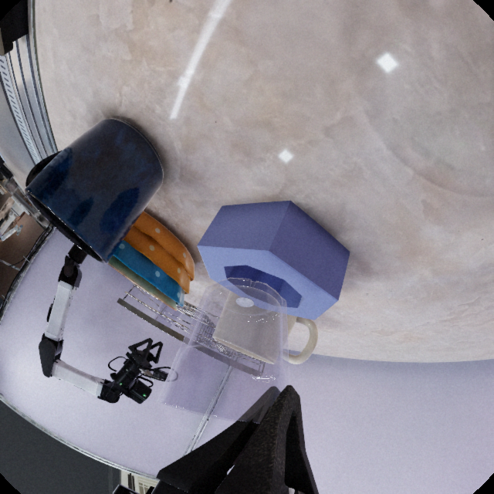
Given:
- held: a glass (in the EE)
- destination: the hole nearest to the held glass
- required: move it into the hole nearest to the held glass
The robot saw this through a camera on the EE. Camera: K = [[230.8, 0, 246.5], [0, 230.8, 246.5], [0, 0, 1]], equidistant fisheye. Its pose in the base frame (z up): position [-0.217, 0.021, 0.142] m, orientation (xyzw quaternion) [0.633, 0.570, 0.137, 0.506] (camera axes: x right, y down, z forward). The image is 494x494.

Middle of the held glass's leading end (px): (245, 299)
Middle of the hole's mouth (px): (262, 288)
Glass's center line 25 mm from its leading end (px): (240, 327)
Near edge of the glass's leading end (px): (251, 278)
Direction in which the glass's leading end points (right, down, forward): [0.15, -0.71, 0.69]
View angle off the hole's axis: 71°
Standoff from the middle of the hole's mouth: 13.8 mm
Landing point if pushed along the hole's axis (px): (252, 284)
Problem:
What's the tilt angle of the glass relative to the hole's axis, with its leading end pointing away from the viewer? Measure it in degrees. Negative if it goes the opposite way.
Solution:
17
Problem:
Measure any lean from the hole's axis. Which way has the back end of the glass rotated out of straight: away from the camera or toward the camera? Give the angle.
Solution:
Toward the camera, 17°
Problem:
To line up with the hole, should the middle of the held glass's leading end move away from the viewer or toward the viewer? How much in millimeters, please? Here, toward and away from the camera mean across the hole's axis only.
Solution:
Hard to tell from this view: somewhere between 8.0 mm toward and 3.0 mm away. A closer look or another angle would help.
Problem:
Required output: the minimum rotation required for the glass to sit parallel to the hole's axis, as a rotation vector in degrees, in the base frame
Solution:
[19, 9, 0]
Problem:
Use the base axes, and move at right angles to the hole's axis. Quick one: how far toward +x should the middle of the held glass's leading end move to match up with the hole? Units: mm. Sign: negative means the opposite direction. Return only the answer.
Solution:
2.4
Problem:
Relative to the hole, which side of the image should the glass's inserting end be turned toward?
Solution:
Right
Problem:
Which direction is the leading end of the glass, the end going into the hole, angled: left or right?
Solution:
left
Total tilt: 21°
